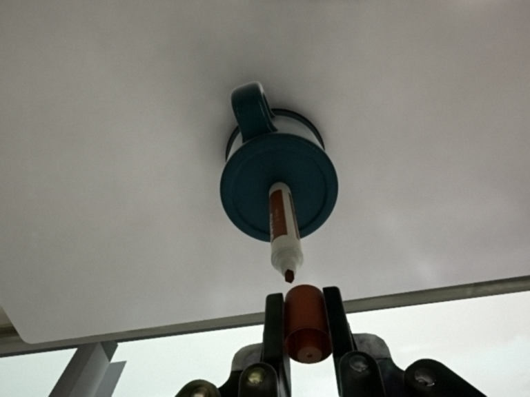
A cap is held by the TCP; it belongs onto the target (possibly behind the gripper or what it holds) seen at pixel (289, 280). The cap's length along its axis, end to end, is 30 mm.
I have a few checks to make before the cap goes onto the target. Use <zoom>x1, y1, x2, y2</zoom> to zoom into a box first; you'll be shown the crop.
<zoom>240, 270, 360, 390</zoom>
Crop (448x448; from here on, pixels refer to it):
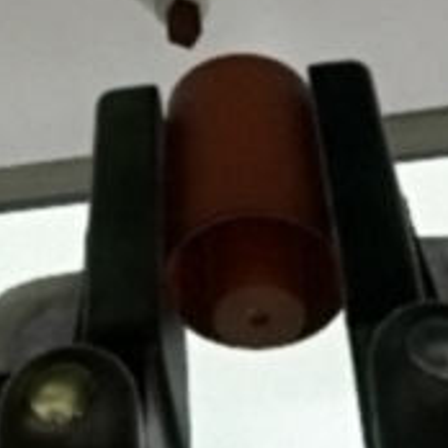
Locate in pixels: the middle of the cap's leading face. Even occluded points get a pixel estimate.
(241, 113)
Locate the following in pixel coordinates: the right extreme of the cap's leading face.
(317, 106)
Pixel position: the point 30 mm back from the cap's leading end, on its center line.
(258, 316)
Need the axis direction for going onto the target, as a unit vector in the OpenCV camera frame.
[-0.01, -0.41, 0.91]
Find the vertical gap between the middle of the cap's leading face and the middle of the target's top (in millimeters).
16 mm
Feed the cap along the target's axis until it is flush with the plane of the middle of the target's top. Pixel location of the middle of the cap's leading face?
(227, 31)
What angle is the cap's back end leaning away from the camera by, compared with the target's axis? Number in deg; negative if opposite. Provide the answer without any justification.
-1
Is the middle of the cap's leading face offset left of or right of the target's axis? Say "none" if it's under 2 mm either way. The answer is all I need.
right
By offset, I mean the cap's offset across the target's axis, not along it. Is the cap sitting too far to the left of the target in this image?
No
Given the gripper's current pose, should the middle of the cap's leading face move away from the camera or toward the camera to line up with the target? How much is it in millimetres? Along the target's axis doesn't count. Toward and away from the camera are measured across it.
0 mm
